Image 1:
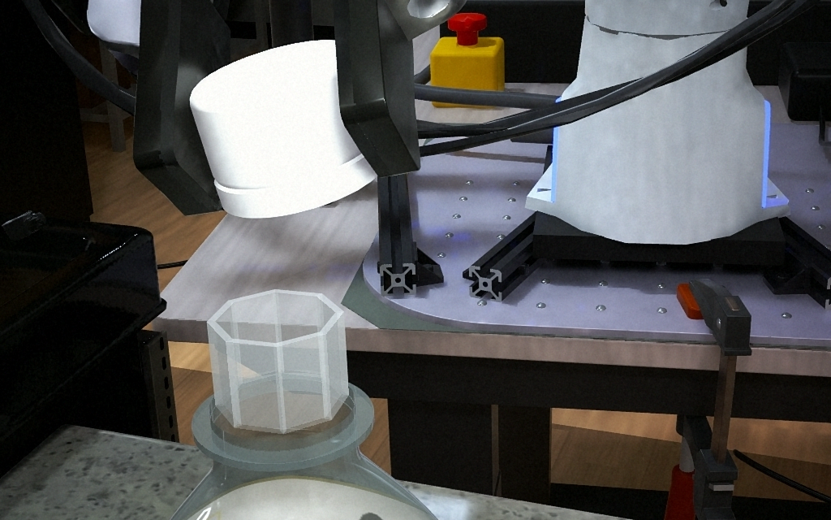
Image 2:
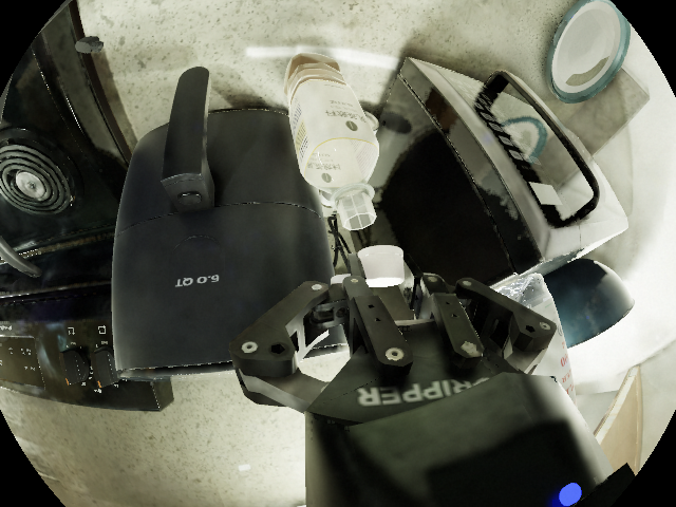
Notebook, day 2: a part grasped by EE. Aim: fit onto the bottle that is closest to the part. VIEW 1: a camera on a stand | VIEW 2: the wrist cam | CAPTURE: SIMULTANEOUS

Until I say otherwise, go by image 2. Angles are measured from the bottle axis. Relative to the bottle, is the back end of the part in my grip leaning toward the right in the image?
No
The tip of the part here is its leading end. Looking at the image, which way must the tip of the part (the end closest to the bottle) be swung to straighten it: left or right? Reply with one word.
left
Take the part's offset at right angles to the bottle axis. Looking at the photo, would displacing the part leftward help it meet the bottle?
Yes
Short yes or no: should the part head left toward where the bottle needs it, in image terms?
Yes
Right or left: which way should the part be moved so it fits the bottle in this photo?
left
